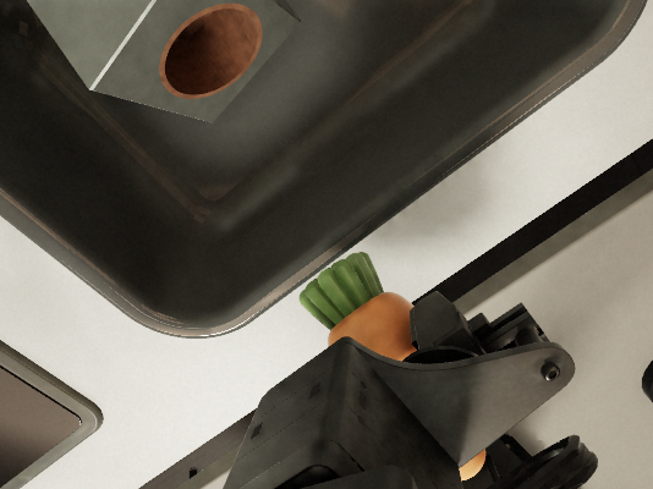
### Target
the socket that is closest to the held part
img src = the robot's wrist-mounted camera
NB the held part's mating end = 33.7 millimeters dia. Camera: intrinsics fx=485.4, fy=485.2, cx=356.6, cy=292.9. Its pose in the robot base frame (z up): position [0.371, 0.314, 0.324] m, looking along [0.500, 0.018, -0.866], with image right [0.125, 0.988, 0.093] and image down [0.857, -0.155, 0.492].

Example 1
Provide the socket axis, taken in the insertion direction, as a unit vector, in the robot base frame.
[-0.71, -0.45, -0.53]
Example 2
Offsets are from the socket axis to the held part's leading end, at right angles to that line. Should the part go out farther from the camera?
No
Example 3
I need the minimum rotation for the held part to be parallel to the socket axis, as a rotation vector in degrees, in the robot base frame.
[0, 0, 0]
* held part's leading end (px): (326, 268)
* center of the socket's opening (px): (213, 55)
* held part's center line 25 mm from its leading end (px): (364, 322)
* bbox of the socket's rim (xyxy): [165, 8, 257, 94]
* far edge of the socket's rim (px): (230, 81)
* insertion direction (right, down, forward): [-0.59, -0.80, 0.10]
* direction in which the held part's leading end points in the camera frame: [-0.58, -0.81, 0.10]
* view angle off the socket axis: 54.8 degrees
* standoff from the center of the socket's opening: 81.0 mm
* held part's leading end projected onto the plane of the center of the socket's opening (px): (207, 103)
